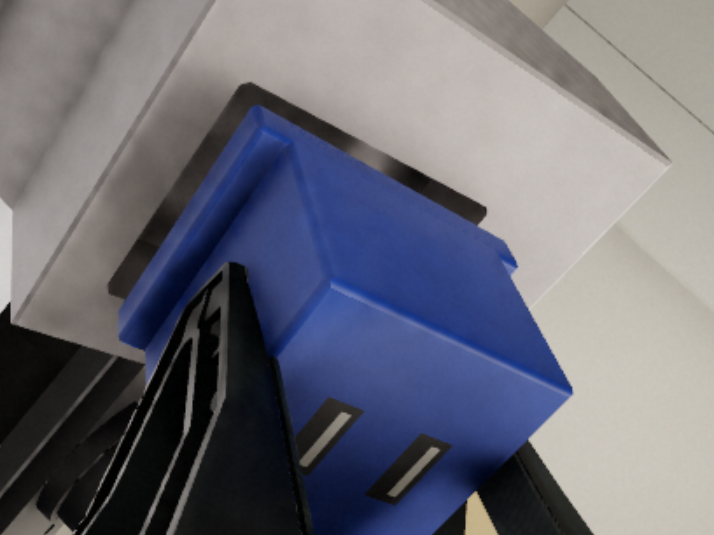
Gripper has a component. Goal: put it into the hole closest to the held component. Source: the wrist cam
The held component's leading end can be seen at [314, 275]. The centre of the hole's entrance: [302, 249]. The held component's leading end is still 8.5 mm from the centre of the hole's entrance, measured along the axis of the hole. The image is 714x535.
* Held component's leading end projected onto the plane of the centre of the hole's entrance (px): [304, 245]

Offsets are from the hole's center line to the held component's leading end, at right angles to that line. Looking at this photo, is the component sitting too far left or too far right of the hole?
It's sitting too far right.

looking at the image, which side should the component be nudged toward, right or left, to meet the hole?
left
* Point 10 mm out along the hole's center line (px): [314, 284]
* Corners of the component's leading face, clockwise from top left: [253, 98], [507, 240], [361, 408], [115, 311]
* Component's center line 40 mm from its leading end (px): [358, 434]

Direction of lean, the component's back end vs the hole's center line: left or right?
Left

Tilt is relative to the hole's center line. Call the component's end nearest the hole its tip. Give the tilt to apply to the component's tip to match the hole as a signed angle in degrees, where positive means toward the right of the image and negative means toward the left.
-2°

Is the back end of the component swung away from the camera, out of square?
No

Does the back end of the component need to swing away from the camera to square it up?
Yes

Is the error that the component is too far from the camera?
No

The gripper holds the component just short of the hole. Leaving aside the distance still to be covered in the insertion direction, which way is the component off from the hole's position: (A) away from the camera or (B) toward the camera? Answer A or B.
B
